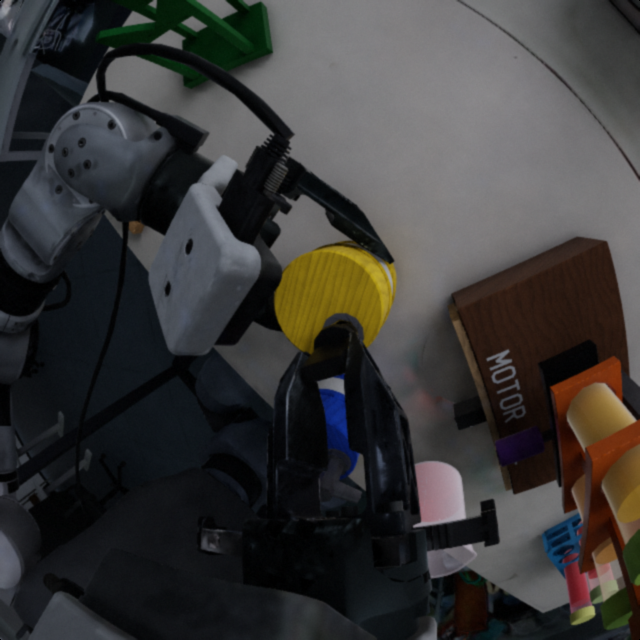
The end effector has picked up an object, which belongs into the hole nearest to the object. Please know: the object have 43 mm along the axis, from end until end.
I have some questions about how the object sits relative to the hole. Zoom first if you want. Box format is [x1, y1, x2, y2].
[300, 280, 400, 380]
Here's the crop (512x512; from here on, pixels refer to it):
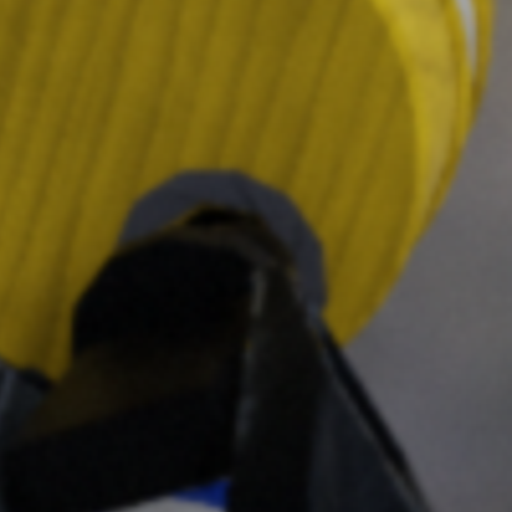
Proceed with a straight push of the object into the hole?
Not yet. Move the object 3.2 mm to the left and 1.6 mm toward the bottom of the picture. Then guide it straight in.
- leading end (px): (248, 266)
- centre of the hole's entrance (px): (219, 273)
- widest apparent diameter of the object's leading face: 103 px
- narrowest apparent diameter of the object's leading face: 93 px
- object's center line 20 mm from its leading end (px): (198, 346)
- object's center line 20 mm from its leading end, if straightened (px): (196, 341)
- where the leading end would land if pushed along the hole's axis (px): (251, 262)
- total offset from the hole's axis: 3.6 mm
